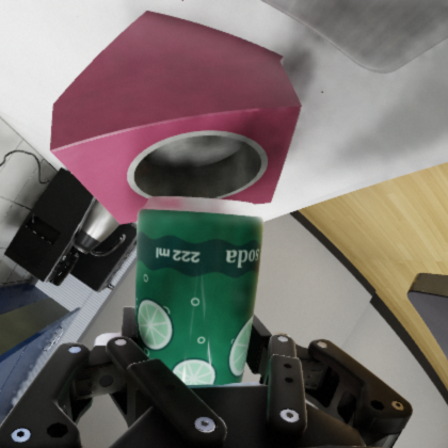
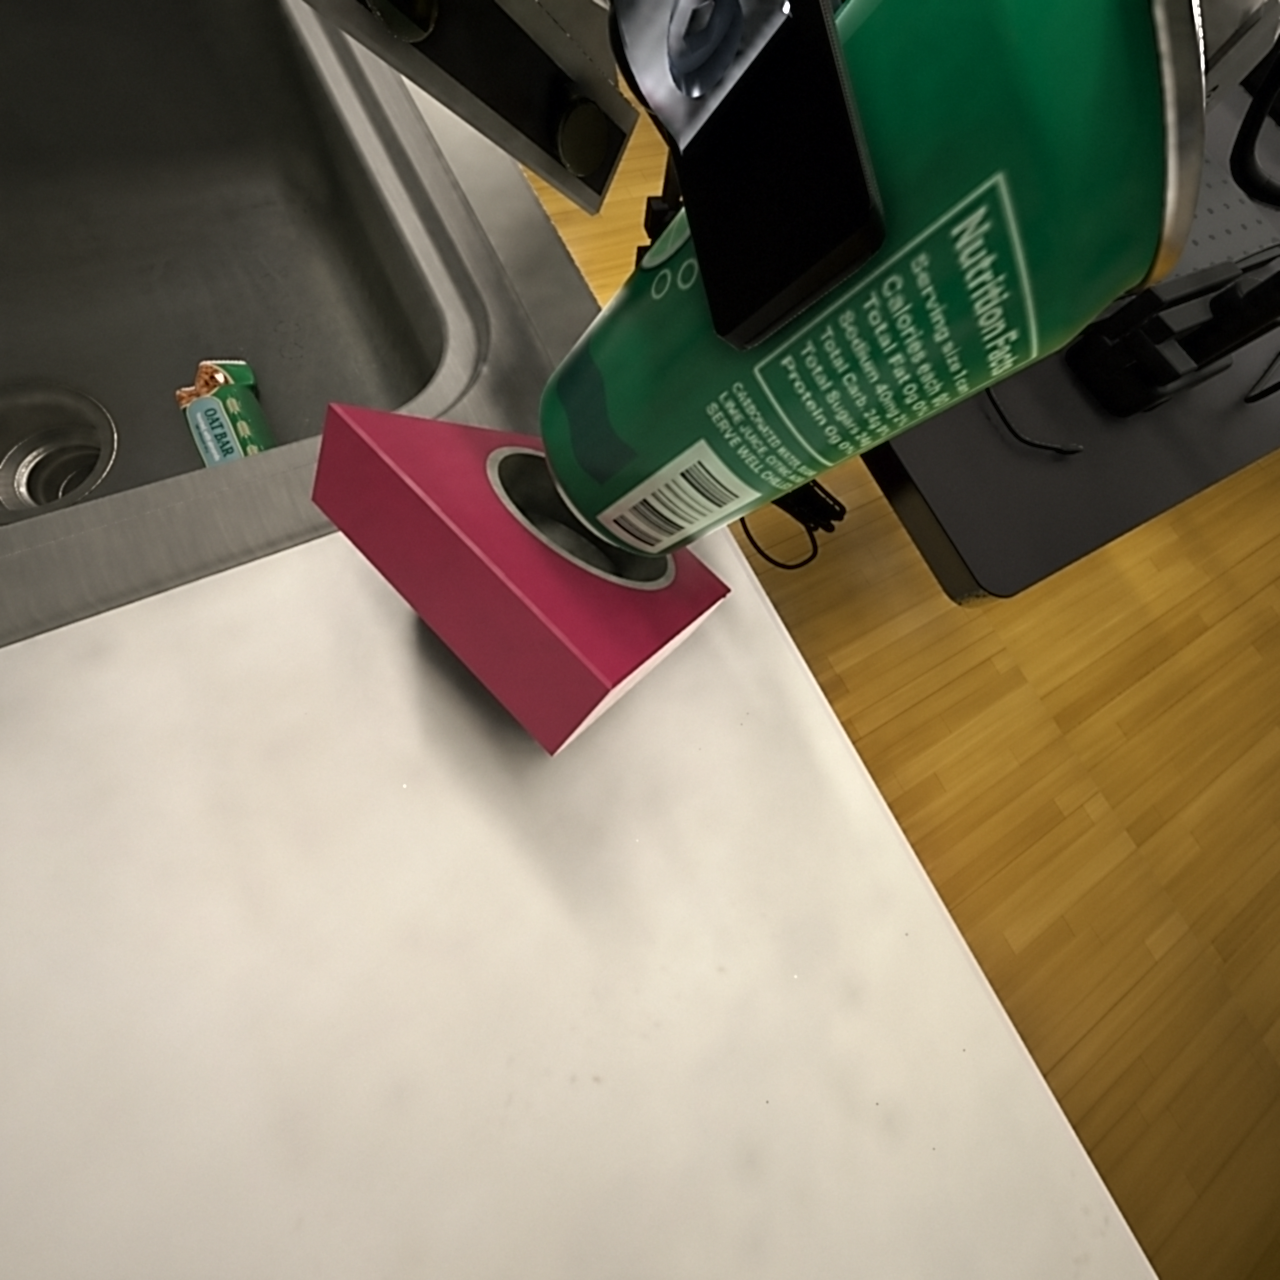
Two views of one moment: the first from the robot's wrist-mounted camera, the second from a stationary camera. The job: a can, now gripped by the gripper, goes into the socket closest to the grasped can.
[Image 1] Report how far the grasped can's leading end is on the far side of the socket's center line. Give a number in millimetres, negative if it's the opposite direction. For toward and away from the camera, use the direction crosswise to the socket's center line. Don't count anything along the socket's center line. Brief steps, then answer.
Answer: Image 1: leading end at [201, 199], socket at [198, 173]
Image 2: leading end at [611, 476], socket at [591, 514]
Let g be the gap along the axis, d the offset away from image 1's camera, and s the offset to the right in image 1
s ≈ -0.7 mm
In image 1 it looks 12.0 mm out along the axis: 0.87 g + 0.49 d = 12.0
In image 2 it looks -0.9 mm across the axis (right is positive): 0.91 d + 0.41 s = -0.9
Solving: g = 14.2 mm, d = -0.7 mm
Answer: -0.7

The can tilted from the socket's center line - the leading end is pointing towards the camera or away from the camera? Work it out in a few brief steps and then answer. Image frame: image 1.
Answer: If it were straight, the can would be seen about 65° from end-on
It's seen about 88° from end-on
Its back end leans 88 - 65 = 23° away from the camera, so its leading end points towards the camera
Answer: Towards

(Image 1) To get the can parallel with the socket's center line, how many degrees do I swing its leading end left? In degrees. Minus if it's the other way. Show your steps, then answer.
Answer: Leading end at [201, 199]
50 mm back along its center line: [195, 302]
If it were straight, that would be at [216, 307]
The difference has a component of 22.7 px left
At about 2.17 px/mm, that's 22.7 / 2.17 = 10.5 mm
Its back end leans asin(10.5 / 50) = 12° that way, so its leading end points right
Answer: 12
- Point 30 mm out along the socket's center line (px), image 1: [208, 231]
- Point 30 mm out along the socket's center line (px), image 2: [643, 430]
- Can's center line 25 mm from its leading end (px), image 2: [671, 427]
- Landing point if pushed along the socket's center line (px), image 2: [588, 513]
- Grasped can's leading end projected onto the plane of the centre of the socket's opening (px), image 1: [196, 173]
